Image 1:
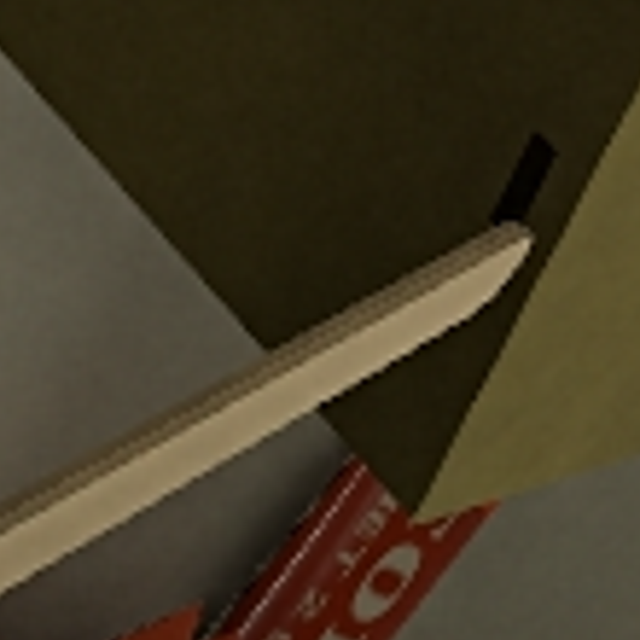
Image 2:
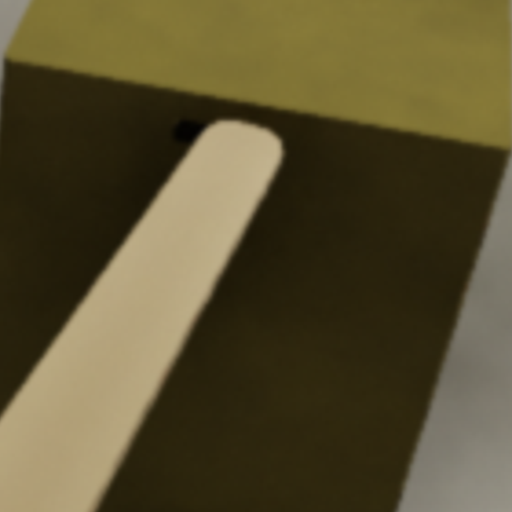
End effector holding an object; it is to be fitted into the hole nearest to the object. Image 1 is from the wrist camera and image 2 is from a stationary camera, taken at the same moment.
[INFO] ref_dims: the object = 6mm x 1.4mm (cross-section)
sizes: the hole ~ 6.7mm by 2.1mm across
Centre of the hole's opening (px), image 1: (523, 185)
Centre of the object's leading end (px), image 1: (509, 256)
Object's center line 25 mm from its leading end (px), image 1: (300, 375)
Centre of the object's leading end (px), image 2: (251, 133)
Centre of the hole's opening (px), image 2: (217, 136)
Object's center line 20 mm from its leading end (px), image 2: (176, 253)
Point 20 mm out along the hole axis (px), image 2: (166, 333)
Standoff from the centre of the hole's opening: 2.2 mm
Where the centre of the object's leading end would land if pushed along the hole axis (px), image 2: (255, 115)
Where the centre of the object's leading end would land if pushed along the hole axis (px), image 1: (535, 249)
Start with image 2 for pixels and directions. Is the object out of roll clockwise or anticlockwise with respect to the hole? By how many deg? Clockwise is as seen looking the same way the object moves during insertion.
Clockwise, 4.5°
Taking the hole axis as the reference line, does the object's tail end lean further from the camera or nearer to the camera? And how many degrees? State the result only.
Nearer, 15.6°
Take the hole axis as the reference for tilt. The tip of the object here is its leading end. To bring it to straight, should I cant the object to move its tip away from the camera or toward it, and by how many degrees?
Tip toward the camera, 15.6°
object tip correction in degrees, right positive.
-8.0
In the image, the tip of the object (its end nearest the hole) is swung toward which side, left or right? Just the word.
right
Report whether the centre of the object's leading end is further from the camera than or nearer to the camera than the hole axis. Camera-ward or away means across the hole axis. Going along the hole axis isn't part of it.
Nearer
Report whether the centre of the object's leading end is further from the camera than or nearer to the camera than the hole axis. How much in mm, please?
Nearer, 2.7 mm
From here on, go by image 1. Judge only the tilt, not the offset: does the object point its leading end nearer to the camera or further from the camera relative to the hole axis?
Further
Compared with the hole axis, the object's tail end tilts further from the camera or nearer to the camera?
Nearer
